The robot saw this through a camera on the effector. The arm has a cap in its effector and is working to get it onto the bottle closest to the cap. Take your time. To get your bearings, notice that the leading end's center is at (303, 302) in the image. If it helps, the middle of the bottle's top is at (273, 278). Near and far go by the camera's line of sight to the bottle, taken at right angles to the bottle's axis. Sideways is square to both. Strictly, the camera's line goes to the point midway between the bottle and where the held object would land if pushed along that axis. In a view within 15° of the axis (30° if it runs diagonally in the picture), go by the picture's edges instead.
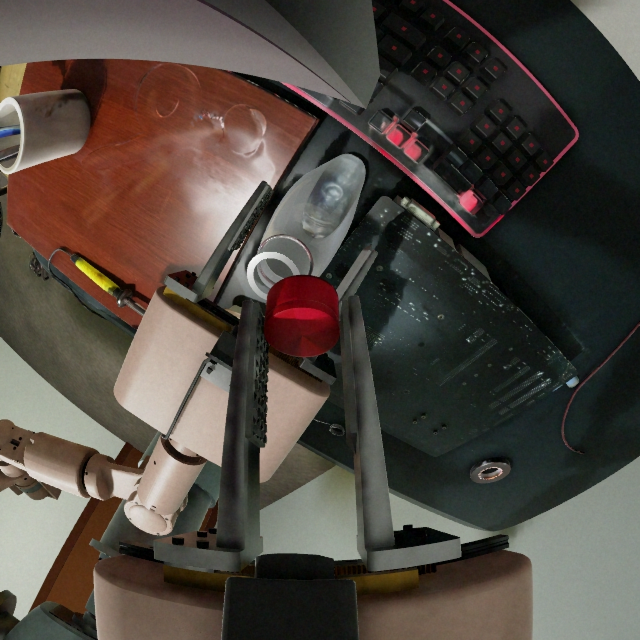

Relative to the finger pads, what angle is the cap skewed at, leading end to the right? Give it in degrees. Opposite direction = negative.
1
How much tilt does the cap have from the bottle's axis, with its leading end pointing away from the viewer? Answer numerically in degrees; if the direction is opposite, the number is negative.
-7
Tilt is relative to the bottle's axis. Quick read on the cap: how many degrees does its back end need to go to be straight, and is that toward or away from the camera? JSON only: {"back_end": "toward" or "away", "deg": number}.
{"back_end": "toward", "deg": 7}
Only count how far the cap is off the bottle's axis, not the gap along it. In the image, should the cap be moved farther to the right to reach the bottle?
No
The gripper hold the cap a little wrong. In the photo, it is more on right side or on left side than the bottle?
Right side
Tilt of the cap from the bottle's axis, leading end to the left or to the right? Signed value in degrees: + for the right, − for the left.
-17
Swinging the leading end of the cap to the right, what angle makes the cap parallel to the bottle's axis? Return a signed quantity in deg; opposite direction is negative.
17
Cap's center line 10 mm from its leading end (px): (302, 320)
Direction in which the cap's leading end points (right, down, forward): [-0.01, -0.74, 0.67]
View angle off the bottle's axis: 32 degrees
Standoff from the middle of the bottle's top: 8 mm
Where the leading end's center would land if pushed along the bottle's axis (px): (307, 293)
